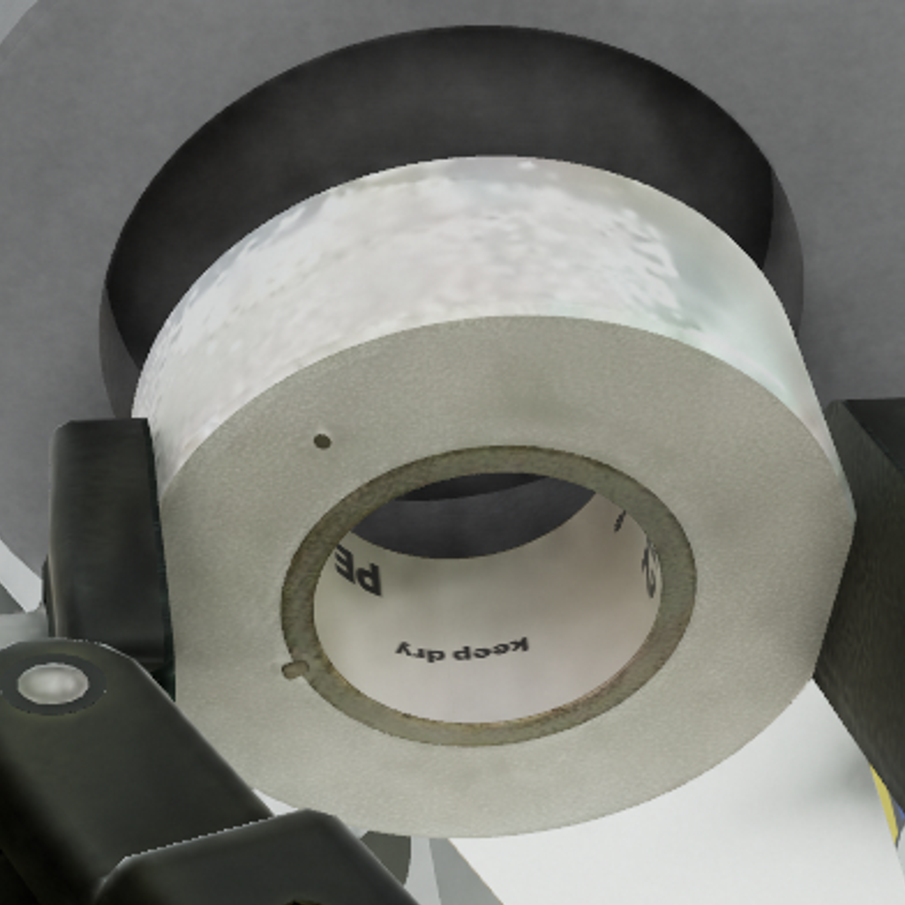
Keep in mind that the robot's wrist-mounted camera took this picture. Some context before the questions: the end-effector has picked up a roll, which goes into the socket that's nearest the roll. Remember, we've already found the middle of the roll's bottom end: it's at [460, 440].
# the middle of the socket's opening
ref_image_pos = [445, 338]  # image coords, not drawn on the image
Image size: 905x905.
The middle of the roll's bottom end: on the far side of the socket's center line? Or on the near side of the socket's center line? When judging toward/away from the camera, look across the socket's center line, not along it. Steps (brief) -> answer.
Leading end at [460, 440], socket at [445, 338]
Gap along the axis ≈ 8.2 mm
Pushed straight in, it lands at [451, 379]
Its miss has a component of 40.7 px to the far side
Scale that way ≈ 9.33 px/mm
Offset = 40.7 / 9.33 = 4.4 mm
Final answer: Far side

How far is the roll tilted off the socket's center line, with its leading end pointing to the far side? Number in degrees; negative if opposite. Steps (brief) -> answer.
Leading end at [460, 440]
20 mm back along its center line: [486, 606]
If it were straight, that would be at [485, 609]
The difference has a component of 3.3 px to the near side
At about 9.43 px/mm, that's 3.3 / 9.43 = 0.3 mm
Its rear end leans asin(0.3 / 20) = 1° that way, so its leading end points to the far side
Final answer: 1
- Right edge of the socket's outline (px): [804, 280]
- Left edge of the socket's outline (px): [107, 393]
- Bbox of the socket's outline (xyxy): [98, 25, 802, 589]
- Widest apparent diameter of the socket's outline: 709 px
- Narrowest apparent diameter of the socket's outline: 556 px
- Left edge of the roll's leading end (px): [137, 491]
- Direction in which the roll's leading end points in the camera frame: [0.03, -0.67, 0.75]
